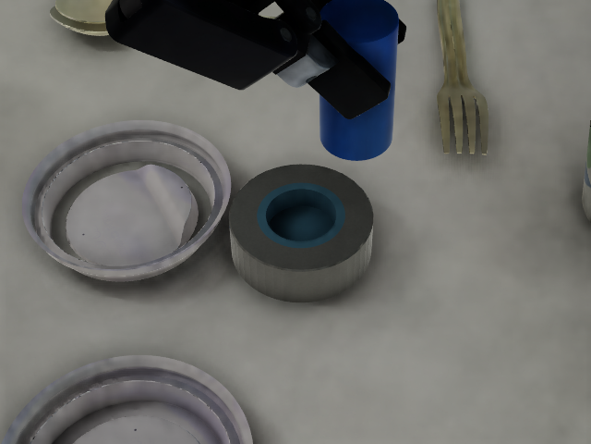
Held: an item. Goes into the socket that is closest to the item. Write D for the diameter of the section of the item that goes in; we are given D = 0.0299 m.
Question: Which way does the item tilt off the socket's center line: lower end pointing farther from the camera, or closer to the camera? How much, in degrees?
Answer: closer, 0.5 degrees

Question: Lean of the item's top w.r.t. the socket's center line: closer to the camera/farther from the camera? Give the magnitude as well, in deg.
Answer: farther, 0.5 degrees

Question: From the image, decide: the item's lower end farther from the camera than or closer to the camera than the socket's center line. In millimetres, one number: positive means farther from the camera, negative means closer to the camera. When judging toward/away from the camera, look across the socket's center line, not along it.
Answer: 8

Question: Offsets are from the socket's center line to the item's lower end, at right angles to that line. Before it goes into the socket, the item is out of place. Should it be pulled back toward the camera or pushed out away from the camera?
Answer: Pulled back

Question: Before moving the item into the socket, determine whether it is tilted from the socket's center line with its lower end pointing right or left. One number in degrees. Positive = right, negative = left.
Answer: 0.5

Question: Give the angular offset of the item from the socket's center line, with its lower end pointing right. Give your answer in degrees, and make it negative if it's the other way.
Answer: 0.5
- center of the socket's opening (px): (301, 214)
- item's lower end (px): (356, 136)
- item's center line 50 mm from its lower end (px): (359, 37)
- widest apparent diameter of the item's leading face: 73 px
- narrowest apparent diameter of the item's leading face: 50 px
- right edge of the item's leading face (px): (392, 136)
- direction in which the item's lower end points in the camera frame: [0.02, 0.67, 0.74]
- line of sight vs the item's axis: 46.9 degrees
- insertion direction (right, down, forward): [0.01, 0.67, 0.75]

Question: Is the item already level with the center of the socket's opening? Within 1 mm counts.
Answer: no
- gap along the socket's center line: 39 mm
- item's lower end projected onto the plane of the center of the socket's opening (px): (353, 201)
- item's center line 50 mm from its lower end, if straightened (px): (360, 38)
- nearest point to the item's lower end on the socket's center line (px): (300, 149)
